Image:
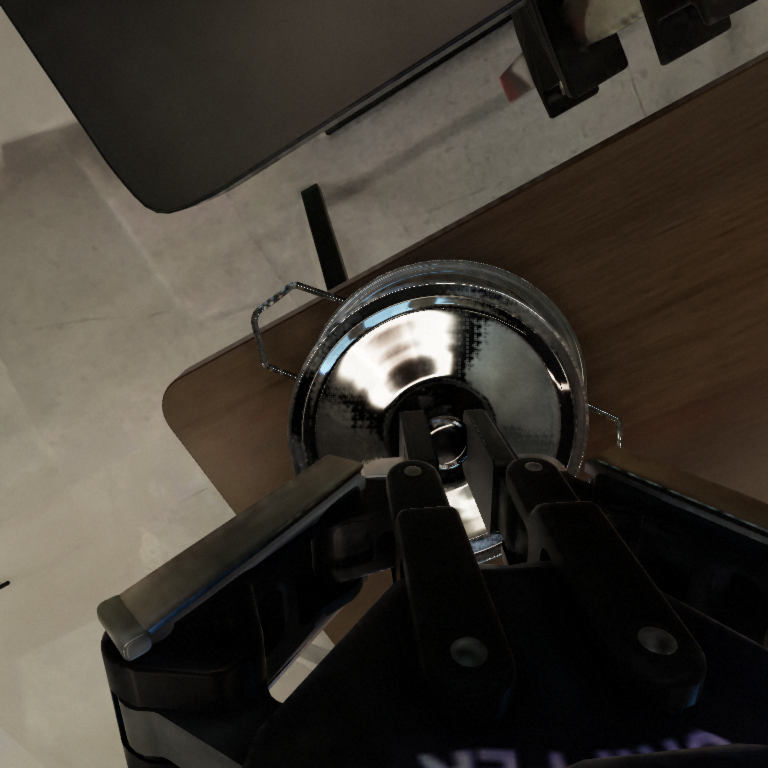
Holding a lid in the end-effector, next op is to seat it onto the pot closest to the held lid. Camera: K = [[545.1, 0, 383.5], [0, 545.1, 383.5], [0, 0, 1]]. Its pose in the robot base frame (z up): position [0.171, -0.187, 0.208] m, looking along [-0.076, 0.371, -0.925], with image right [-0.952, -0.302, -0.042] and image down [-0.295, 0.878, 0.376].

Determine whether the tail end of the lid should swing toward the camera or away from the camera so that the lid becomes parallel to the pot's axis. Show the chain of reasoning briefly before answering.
Leading end at [439, 431]
10 mm back along its center line: [443, 441]
If it were straight, that would be at [440, 446]
The difference has a component of 4.3 px toward the camera
At about 2.85 px/mm, that's 4.3 / 2.85 = 1.5 mm
Its tail end leans asin(1.5 / 10) = 9° that way, so its leading end points away from the camera
So: Away
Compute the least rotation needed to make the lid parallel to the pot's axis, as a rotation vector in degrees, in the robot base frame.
[-11, 2, 0]
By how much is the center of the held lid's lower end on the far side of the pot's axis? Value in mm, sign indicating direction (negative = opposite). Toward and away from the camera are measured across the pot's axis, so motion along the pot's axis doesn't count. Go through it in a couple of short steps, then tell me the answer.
Leading end at [439, 431], pot at [443, 400]
Gap along the axis ≈ 17.2 mm
Pushed straight on, it lands at [436, 409]
Its miss has a component of 8.1 px away from the camera
Scale that way ≈ 2.56 px/mm
Offset = 8.1 / 2.56 = 3.2 mm
So: 3.2
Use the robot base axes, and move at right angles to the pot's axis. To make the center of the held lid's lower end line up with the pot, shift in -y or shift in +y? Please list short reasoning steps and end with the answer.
Move right ≈ 3.0 mm, along [-0.90, -0.45, 0.00]
Move away from the camera ≈ -3.1 mm, along [-0.45, 0.90, 0.00]
y: 3.0 × -0.45 + -3.1 × 0.9 = -4.1 mm
So: -y
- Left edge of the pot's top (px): [306, 417]
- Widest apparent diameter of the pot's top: 284 px
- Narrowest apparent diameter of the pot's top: 256 px
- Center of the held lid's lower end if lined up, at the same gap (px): [447, 422]
